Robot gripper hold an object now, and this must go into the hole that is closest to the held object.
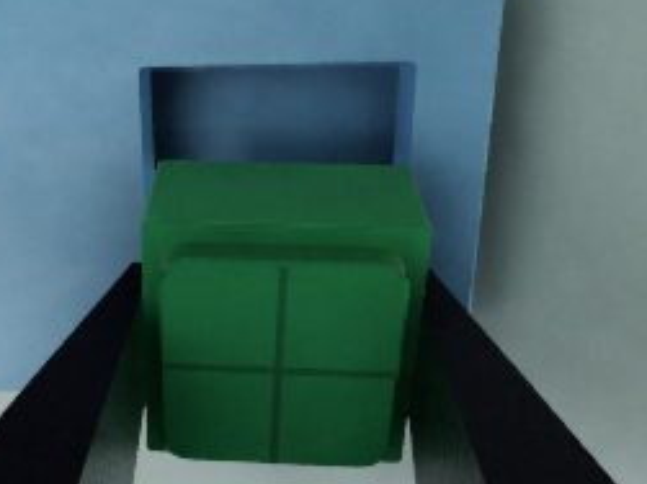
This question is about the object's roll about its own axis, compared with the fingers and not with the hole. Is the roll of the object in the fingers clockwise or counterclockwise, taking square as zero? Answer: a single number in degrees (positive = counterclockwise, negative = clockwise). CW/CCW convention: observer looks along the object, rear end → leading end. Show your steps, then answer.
Across its leading end, its midline runs from x=159, y=271 to x=397, y=279
Square in the fingers, that would run from x=159, y=272 to x=398, y=278
So it's rolled about 1° clockwise
So: -1
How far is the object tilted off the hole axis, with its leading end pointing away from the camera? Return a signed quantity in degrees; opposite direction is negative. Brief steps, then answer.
If it were straight, the object would be seen about 23° from end-on
It's seen about 26° from end-on
Its rear end leans 26 - 23 = 3° farther from the camera, so its leading end points closer to the camera
So: -3
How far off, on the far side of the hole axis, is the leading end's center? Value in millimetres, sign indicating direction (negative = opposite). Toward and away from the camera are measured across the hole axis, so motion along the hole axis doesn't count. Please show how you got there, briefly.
Leading end at x=277, y=275, hole at x=274, y=197
Gap along the axis ≈ 4.3 mm
Pushed straight in, it lands at x=276, y=263
Its miss has a component of 66.3 px farther from the camera
Scale that way ≈ 6.98 px/mm
Offset = 66.3 / 6.98 = 9.5 mm
So: 9.5
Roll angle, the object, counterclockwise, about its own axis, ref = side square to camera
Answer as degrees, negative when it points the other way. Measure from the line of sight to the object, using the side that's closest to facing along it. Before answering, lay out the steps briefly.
Across its leading end, its midline runs from x=159, y=271 to x=397, y=279
Square to the camera, that would run from x=159, y=277 to x=398, y=273
So it's rolled about 3° clockwise
So: -3
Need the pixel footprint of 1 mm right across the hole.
7.6
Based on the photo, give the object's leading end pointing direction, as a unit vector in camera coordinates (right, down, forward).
[0.09, -0.48, 0.87]
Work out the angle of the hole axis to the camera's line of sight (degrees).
18°
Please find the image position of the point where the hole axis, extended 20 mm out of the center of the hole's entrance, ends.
x=278, y=251
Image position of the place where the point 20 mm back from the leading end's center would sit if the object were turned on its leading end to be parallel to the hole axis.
x=281, y=342
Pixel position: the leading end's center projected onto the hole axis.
x=275, y=207
